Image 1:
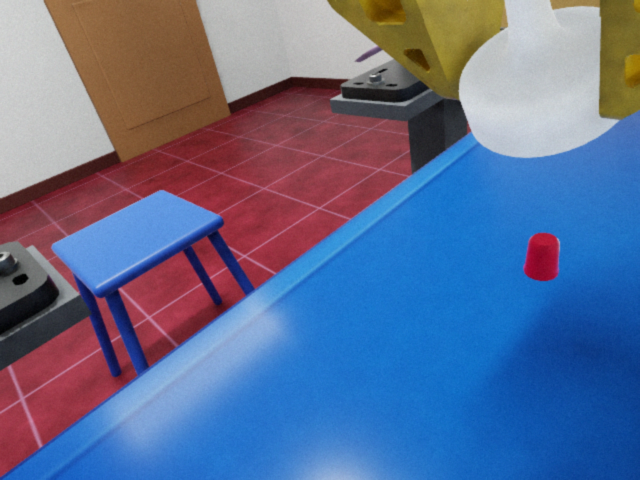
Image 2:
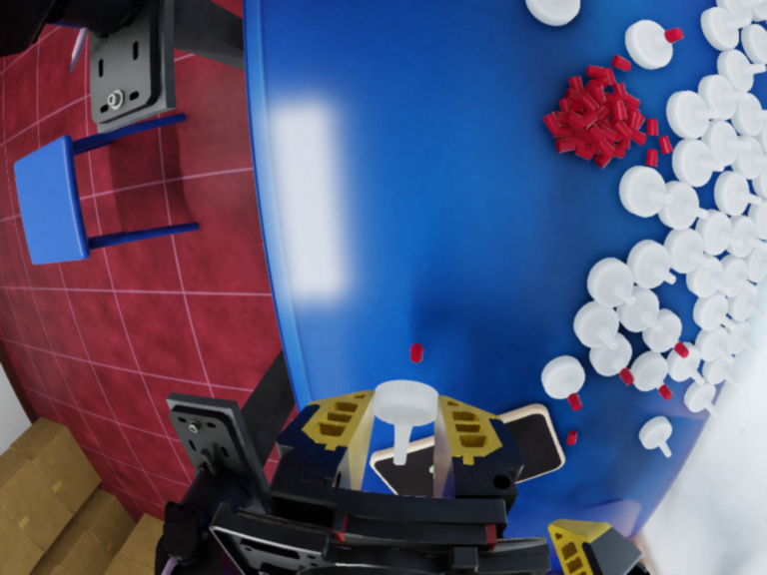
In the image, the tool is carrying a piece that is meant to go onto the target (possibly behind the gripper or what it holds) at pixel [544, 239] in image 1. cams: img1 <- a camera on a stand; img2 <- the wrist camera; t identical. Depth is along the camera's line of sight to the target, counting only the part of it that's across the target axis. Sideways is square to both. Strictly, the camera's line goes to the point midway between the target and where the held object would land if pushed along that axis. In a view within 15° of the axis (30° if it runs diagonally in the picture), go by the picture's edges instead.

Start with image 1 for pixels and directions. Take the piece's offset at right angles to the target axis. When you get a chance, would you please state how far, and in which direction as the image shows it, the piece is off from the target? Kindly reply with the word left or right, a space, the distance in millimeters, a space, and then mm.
left 2.7 mm
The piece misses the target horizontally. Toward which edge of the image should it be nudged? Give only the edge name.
right
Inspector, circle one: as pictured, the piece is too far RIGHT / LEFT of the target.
Left
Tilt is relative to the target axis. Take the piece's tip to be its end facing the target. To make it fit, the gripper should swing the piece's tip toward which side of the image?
Left
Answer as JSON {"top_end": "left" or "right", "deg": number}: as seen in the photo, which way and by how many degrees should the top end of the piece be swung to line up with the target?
{"top_end": "right", "deg": 11}
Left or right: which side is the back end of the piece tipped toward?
Left
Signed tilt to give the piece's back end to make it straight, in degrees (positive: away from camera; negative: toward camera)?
+24°
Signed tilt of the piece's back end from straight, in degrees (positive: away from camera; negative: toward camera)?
-24°
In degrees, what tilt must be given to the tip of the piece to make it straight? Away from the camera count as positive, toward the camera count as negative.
-24°
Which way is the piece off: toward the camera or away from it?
Away from the camera, 1.6 mm.
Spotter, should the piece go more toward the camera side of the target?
Yes
